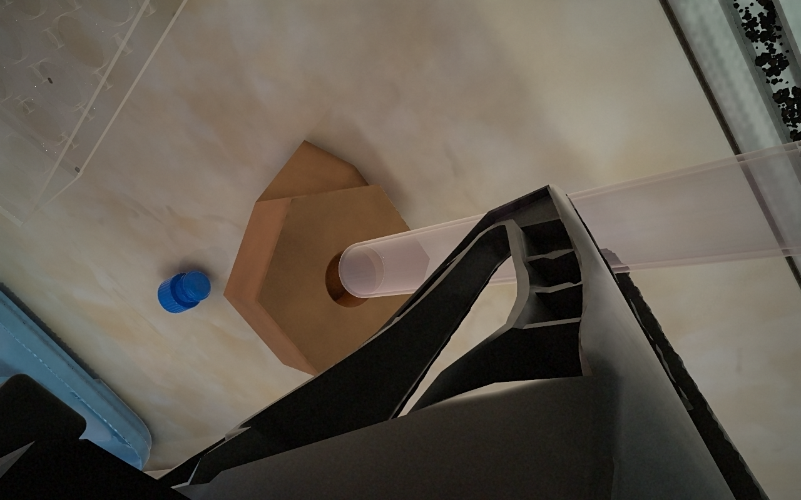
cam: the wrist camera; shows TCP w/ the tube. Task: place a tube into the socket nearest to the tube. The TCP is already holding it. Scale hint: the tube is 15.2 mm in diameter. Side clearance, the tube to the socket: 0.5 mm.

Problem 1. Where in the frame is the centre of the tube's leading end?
[363, 270]

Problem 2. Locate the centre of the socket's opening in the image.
[351, 278]

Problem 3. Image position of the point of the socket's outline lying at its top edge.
[353, 248]

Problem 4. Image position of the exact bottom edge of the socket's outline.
[349, 307]

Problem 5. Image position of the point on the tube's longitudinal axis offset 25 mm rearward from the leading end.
[415, 261]

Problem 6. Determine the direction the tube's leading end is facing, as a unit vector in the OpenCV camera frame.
[-0.55, 0.11, 0.83]

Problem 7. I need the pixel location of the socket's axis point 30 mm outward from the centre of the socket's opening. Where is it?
[415, 283]

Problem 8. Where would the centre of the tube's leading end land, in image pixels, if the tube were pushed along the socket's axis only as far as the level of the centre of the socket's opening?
[357, 269]

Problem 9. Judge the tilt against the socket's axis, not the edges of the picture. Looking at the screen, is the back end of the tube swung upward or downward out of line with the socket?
upward

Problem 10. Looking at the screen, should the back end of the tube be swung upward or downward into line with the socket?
downward

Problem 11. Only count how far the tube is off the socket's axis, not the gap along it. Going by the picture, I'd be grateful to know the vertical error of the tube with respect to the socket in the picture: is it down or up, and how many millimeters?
Up, 2 mm

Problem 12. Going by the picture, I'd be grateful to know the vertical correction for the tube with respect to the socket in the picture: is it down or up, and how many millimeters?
Down, 2 mm

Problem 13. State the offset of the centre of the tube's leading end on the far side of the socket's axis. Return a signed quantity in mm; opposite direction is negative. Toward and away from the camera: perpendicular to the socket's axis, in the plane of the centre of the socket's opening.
2

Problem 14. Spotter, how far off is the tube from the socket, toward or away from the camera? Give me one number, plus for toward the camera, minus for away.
-2 mm

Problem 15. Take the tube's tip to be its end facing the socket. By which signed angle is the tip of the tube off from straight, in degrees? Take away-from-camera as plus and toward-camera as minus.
+2°

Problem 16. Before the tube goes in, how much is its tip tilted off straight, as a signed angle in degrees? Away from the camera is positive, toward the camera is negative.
+2°
